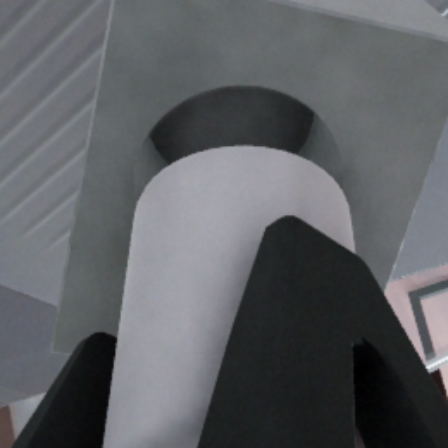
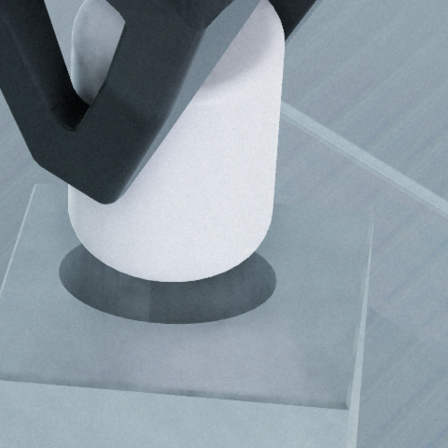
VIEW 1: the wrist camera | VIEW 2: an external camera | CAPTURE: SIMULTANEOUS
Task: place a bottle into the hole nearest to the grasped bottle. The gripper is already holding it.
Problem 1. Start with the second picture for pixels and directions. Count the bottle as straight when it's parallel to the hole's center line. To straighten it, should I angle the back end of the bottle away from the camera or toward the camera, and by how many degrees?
Away from the camera, 20 degrees

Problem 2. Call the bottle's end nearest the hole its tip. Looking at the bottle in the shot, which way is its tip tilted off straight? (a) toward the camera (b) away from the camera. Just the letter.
b
